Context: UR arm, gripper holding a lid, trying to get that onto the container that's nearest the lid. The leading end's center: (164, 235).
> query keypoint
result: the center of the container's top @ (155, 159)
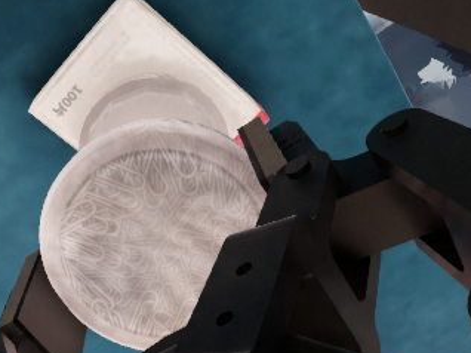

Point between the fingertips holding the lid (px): (159, 219)
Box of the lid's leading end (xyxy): [48, 117, 283, 335]
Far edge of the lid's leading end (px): (175, 334)
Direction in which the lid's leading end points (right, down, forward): [0.05, -0.18, 0.98]
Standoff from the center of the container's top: 76 mm
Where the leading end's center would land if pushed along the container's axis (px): (151, 133)
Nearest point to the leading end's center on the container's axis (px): (170, 269)
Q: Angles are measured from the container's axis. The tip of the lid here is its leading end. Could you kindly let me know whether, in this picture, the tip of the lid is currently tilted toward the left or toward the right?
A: The tip is tilted toward the right.
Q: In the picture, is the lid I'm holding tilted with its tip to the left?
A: No
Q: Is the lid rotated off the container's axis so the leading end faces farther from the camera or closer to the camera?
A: Farther
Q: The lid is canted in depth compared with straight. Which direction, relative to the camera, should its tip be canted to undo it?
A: Toward the camera
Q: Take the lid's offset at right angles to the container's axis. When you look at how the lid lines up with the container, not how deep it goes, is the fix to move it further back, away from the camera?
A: Yes
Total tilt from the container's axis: 11°
